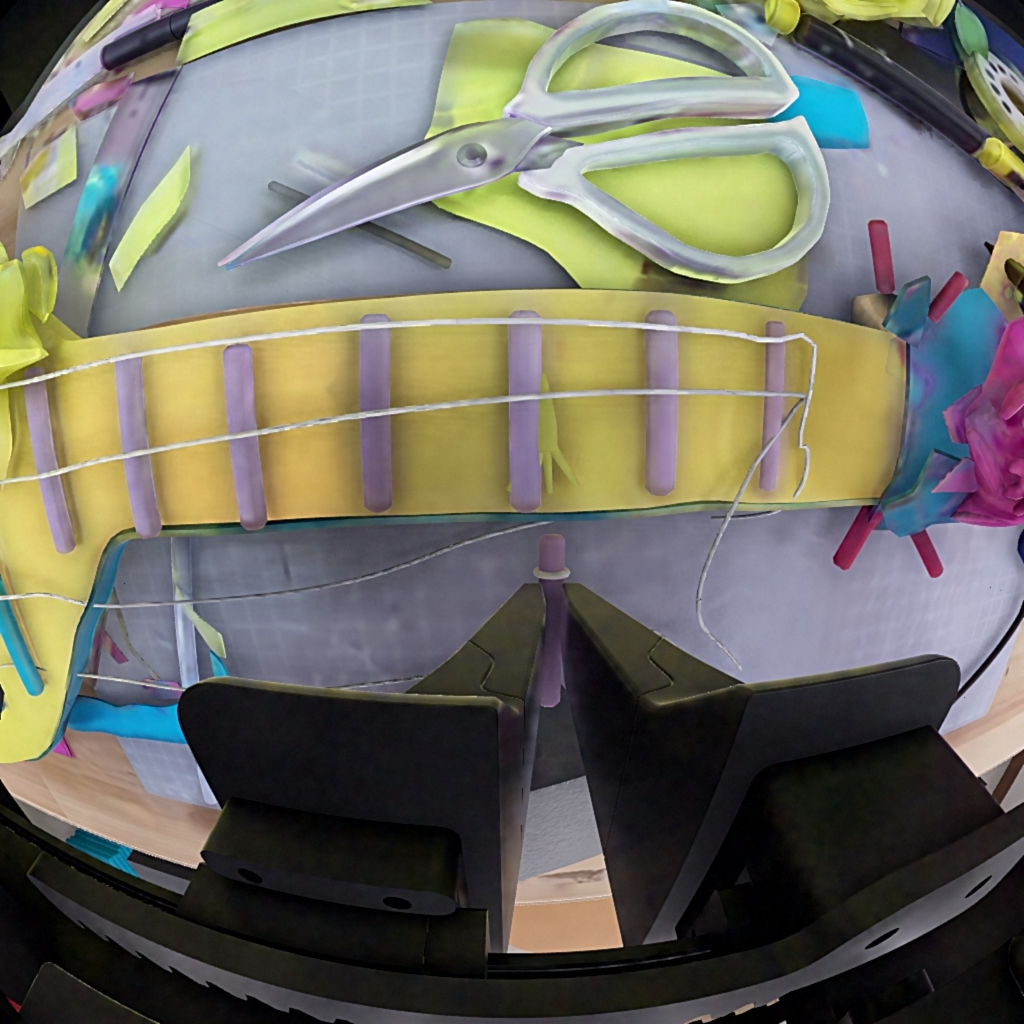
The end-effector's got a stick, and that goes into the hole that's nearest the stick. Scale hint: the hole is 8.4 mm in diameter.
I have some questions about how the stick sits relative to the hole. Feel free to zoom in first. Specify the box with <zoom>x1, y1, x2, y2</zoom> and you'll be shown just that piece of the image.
<zoom>460, 560, 690, 790</zoom>
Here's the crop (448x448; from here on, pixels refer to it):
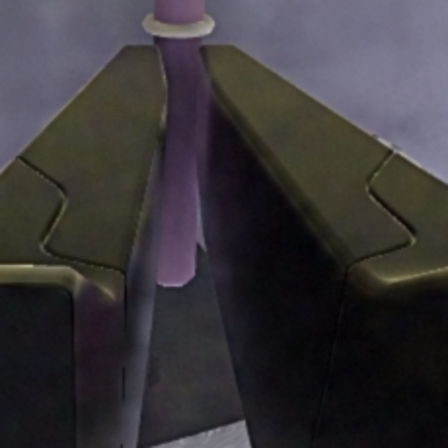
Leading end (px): [171, 278]
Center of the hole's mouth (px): [131, 369]
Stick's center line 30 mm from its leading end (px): [178, 41]
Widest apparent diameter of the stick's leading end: 46 px
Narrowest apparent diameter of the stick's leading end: 22 px
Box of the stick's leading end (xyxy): [148, 267, 194, 289]
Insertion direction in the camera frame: [-0.01, 0.97, 0.26]
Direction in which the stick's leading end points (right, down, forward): [0.00, 0.99, 0.13]
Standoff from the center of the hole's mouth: 17.8 mm
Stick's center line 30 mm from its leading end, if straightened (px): [182, 53]
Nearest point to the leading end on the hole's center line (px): [135, 264]
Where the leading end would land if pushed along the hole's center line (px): [165, 383]
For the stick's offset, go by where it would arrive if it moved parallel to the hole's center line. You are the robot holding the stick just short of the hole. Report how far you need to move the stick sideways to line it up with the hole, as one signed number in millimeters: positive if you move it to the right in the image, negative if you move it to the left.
-4.4 mm
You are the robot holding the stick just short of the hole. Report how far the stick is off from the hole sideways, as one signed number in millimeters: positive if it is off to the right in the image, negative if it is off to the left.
+4.4 mm
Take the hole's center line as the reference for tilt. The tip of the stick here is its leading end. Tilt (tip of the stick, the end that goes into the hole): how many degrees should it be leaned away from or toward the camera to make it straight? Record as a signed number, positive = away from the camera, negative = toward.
8°
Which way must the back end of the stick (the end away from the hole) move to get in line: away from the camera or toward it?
Toward it
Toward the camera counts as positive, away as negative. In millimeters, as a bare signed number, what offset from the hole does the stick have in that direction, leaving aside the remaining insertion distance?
2.6
